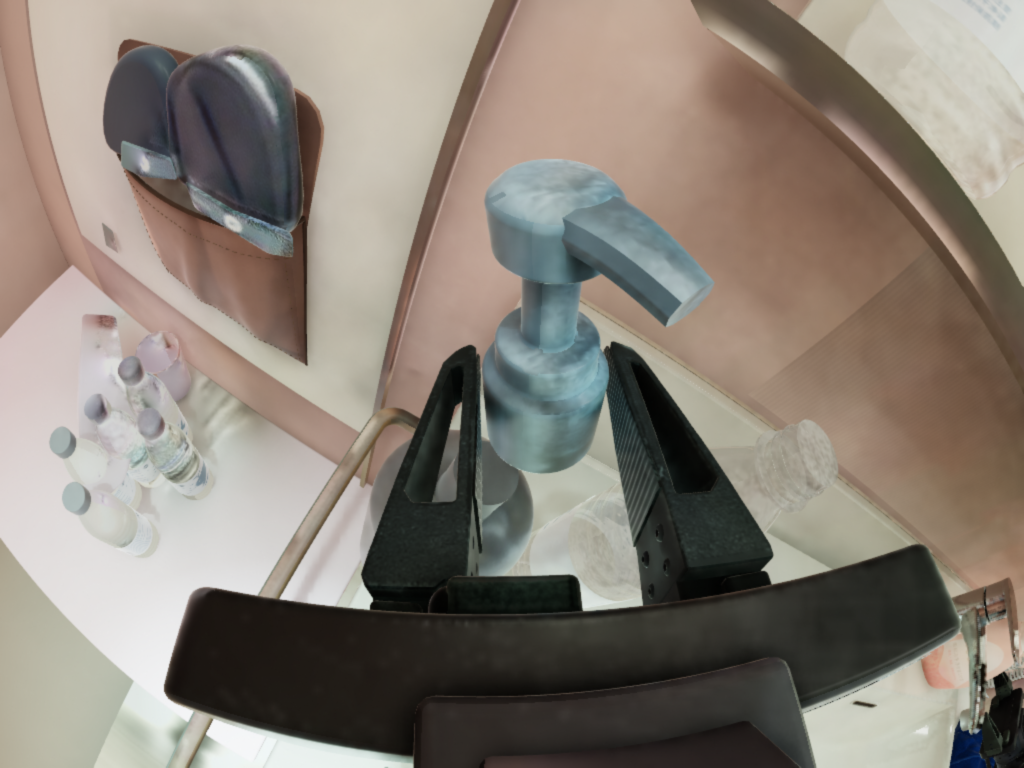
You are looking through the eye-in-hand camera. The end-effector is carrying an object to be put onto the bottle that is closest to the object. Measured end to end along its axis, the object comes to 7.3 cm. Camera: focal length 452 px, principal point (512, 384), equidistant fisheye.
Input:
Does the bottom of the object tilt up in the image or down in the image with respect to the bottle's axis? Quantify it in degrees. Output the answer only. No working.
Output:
down, 7 deg

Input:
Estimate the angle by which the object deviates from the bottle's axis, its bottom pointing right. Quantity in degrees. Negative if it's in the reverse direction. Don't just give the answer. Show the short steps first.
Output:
Bottom at (541, 427)
50 mm back along its center line: (551, 281)
If it were straight, that would be at (643, 316)
The difference has a component of 83.0 px left
At about 4.72 px/mm, that's 83.0 / 4.72 = 17.6 mm
Its tail end leans asin(17.6 / 50) = 21° that way, so its bottom points right
Answer: 21

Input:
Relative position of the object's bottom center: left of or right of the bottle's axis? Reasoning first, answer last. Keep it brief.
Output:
Bottom at (541, 427), bottle at (486, 472)
Gap along the axis ≈ 38.6 mm
Pushed straight on, it lands at (496, 474)
Its miss has a component of 9.8 px right
Scale that way ≈ 2.78 px/mm
Offset = 9.8 / 2.78 = 3.5 mm
Answer: right

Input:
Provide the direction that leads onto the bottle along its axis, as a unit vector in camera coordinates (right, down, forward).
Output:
[-0.35, 0.50, 0.79]

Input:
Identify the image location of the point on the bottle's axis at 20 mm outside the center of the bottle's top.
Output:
(506, 450)

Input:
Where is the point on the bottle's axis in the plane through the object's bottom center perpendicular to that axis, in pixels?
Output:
(529, 425)
